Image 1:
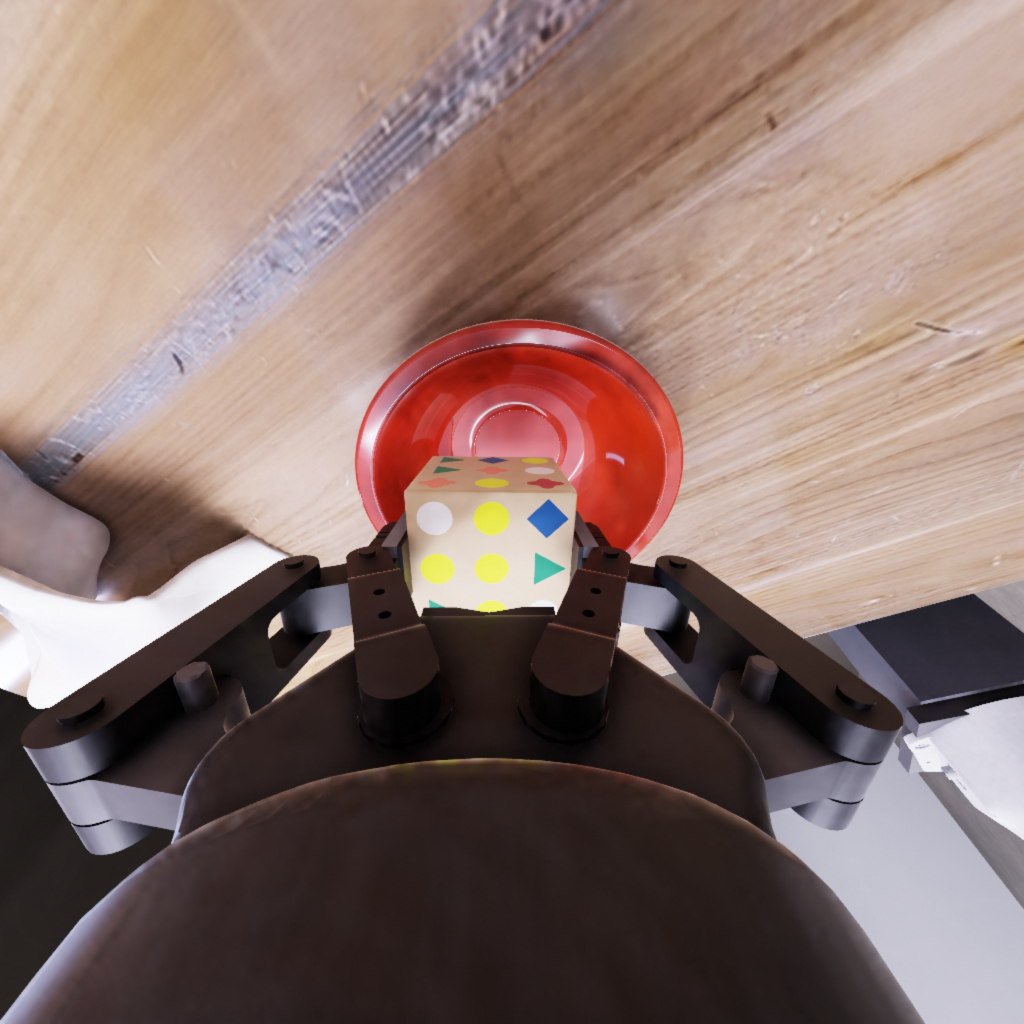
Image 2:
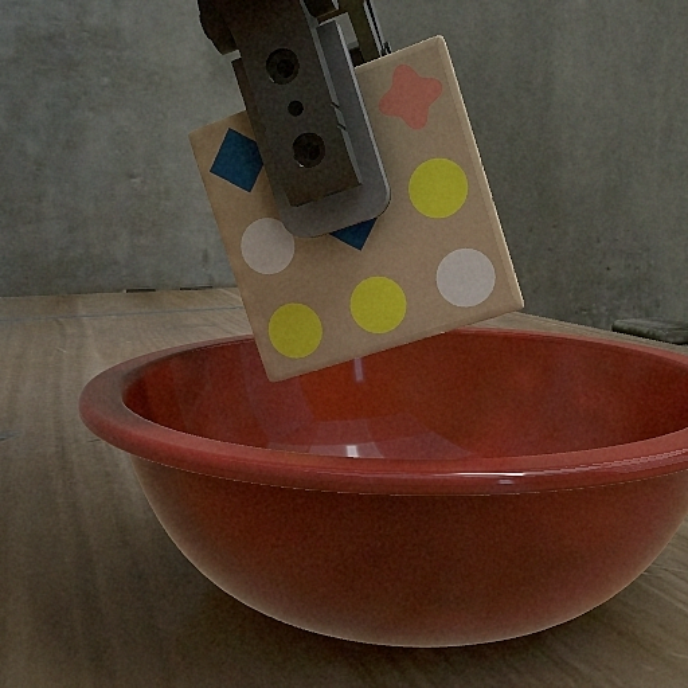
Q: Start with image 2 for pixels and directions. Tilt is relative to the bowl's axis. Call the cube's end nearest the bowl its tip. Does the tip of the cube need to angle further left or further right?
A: Further left

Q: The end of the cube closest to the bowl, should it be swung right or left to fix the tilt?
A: It should be swung left.

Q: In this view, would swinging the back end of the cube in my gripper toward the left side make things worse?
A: Yes

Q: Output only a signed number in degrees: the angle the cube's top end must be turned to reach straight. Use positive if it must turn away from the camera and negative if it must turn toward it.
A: -3

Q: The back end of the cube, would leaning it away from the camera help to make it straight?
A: No

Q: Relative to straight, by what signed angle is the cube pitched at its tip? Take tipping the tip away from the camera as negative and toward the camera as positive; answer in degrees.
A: +3°

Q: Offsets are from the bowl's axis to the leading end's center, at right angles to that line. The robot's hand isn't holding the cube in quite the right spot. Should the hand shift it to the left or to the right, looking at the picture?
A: It should shift it to the right.

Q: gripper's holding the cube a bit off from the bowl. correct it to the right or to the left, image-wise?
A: to the right

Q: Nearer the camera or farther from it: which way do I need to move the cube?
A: Farther from it.
